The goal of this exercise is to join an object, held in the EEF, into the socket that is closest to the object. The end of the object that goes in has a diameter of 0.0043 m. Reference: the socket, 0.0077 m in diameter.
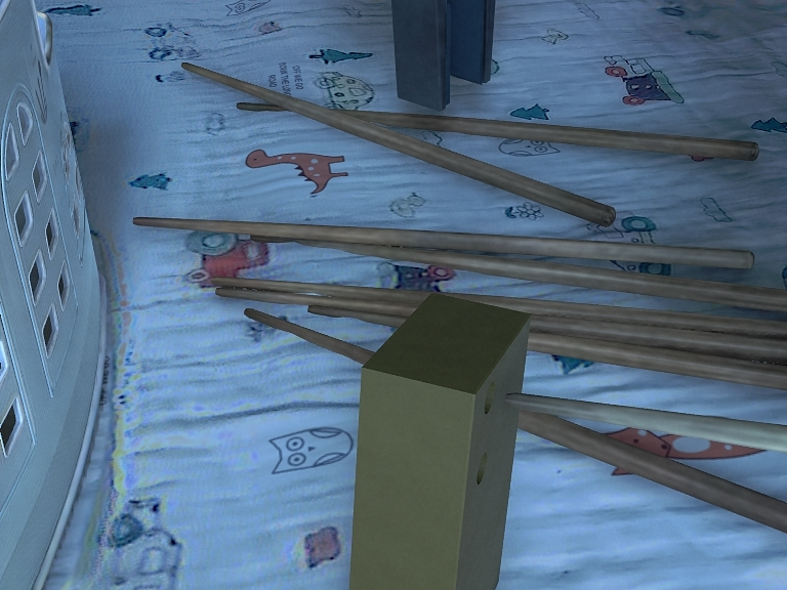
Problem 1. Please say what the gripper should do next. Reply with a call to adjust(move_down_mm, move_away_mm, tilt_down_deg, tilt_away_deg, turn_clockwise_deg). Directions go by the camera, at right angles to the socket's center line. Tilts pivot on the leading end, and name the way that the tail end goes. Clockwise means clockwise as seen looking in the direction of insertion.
adjust(0.6, -3.3, 5, 5, 0)
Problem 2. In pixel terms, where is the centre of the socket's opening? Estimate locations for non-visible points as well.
[489, 397]
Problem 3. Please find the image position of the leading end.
[506, 399]
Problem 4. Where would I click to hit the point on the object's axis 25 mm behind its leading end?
[614, 414]
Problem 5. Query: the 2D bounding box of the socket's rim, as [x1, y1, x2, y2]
[484, 381, 494, 414]
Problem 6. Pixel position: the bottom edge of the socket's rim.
[485, 414]
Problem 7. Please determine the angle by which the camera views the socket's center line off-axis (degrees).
78
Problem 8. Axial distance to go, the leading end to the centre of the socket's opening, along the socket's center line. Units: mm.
3.3 mm
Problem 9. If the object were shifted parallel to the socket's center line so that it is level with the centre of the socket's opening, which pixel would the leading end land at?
[493, 395]
